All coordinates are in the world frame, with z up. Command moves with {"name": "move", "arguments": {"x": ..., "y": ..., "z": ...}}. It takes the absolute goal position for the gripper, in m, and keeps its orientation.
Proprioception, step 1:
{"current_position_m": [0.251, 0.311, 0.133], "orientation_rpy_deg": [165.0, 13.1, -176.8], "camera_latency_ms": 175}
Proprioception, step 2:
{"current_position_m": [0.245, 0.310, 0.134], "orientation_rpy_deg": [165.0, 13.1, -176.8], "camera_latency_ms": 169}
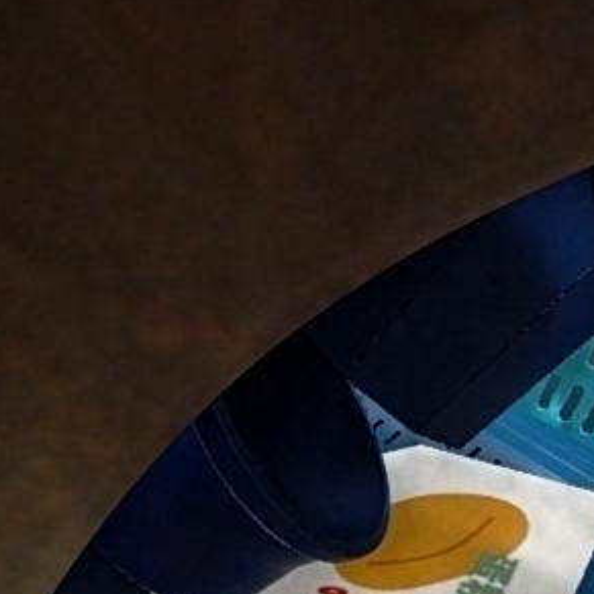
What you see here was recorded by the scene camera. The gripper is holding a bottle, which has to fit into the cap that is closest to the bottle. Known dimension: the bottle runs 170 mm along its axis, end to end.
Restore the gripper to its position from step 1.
{"name": "move", "arguments": {"x": 0.251, "y": 0.311, "z": 0.133}}
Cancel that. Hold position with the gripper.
{"name": "move", "arguments": {"x": 0.245, "y": 0.310, "z": 0.134}}
